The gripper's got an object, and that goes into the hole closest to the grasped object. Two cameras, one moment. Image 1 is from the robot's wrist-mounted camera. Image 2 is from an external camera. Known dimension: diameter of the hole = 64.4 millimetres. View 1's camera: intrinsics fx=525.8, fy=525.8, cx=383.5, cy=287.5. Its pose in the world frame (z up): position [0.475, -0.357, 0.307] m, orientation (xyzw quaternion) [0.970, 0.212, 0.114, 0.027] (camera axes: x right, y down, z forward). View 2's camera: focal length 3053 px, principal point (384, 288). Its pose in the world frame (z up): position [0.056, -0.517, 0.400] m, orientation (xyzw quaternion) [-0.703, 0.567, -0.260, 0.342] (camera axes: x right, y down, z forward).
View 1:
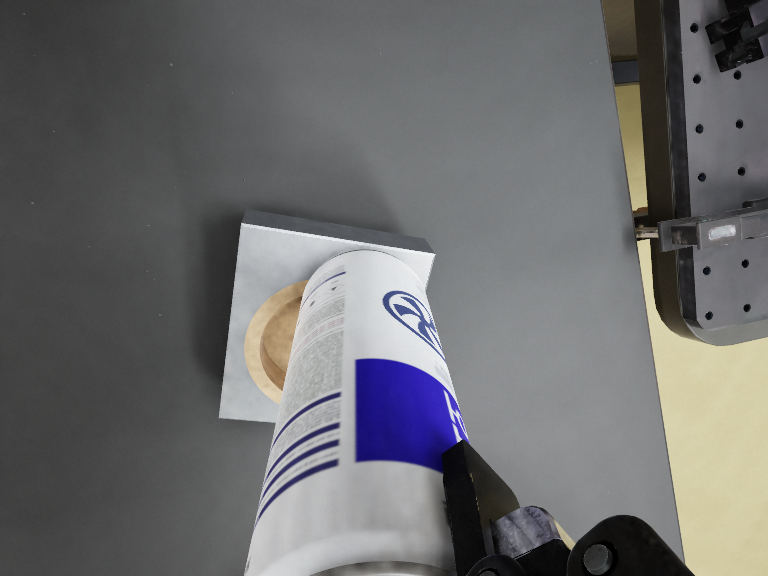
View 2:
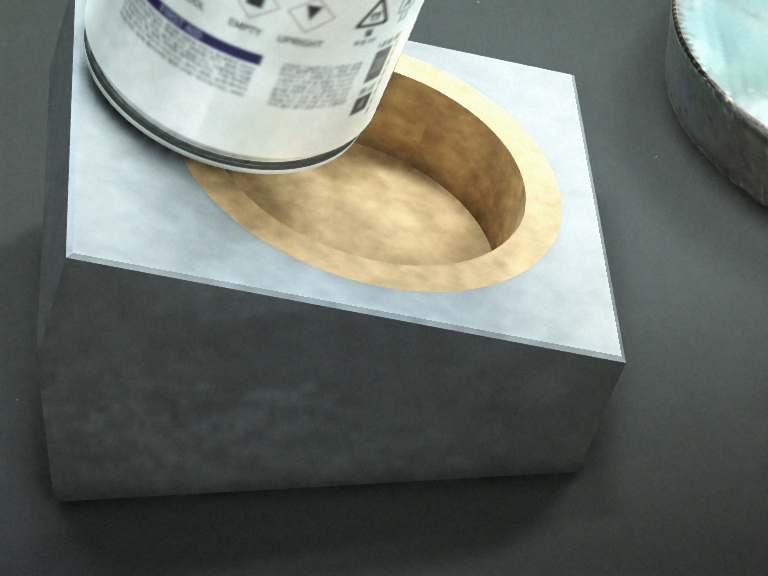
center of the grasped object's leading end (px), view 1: (364, 304)
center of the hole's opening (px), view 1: (324, 350)
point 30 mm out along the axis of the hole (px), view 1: (326, 382)
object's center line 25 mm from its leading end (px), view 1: (365, 328)
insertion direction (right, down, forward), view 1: [-0.14, -0.39, 0.91]
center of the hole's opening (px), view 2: (369, 157)
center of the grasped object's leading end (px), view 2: (225, 71)
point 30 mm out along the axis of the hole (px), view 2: (413, 35)
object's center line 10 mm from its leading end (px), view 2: (240, 34)
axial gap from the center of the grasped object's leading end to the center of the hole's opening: 3.1 mm
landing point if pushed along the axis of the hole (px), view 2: (221, 84)
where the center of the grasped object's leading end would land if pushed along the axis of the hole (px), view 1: (363, 301)
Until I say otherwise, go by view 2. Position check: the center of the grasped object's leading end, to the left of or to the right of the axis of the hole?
left
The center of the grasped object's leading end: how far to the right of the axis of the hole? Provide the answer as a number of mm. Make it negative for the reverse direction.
-32.2
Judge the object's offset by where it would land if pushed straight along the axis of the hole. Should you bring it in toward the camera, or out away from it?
In toward the camera
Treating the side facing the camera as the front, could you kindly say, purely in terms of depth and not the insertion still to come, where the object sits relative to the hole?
Behind it
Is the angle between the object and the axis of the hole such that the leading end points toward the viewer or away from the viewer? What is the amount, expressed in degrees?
away, 4°
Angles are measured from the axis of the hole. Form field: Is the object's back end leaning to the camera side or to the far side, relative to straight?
The back end leans 4° to the camera side.
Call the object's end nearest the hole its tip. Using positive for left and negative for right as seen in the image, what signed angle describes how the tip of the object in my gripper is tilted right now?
3°
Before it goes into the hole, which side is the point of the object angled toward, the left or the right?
It's angled toward the left.
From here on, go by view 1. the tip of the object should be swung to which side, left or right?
left
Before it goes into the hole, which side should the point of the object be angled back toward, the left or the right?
It should be angled back toward the left.
